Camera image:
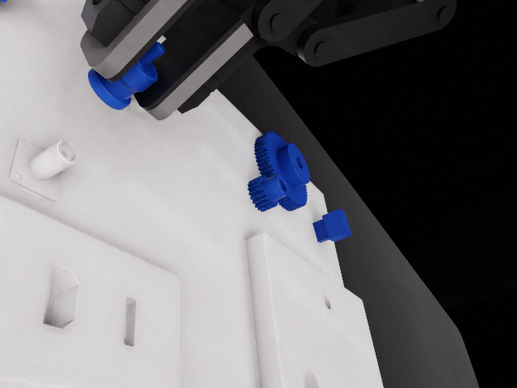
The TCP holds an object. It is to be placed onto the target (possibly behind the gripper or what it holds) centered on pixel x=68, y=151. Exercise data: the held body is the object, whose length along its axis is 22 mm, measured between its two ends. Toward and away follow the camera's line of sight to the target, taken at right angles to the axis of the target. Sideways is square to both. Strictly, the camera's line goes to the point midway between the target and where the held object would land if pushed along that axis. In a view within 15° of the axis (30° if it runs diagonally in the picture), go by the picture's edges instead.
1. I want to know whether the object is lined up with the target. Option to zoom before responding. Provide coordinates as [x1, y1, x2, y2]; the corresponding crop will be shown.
[0, 0, 220, 220]
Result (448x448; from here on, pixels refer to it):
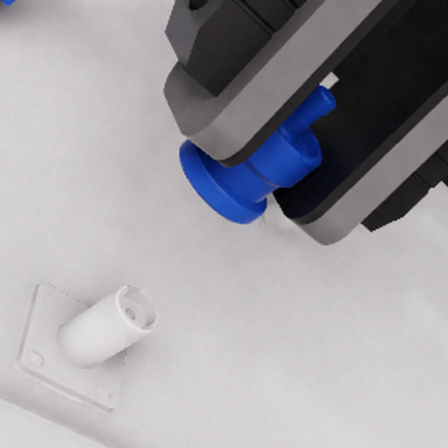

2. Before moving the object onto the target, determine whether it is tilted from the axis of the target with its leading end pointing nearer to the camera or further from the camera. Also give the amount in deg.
nearer, 9 degrees

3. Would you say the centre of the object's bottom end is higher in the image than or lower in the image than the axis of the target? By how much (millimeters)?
higher, 9 mm

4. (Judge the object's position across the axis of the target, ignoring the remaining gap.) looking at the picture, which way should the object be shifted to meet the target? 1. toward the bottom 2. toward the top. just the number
1

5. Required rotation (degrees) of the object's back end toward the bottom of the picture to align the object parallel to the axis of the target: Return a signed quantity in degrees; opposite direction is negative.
5

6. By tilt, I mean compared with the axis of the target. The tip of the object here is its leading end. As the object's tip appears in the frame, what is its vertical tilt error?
Tip tilted down

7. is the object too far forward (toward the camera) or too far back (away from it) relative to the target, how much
too far forward, 2 mm
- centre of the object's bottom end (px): [216, 184]
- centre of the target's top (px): [139, 308]
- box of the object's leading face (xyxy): [176, 142, 252, 226]
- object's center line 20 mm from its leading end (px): [320, 101]
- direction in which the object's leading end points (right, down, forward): [-0.81, 0.51, 0.28]

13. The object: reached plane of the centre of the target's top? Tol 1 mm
no
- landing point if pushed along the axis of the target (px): [95, 265]
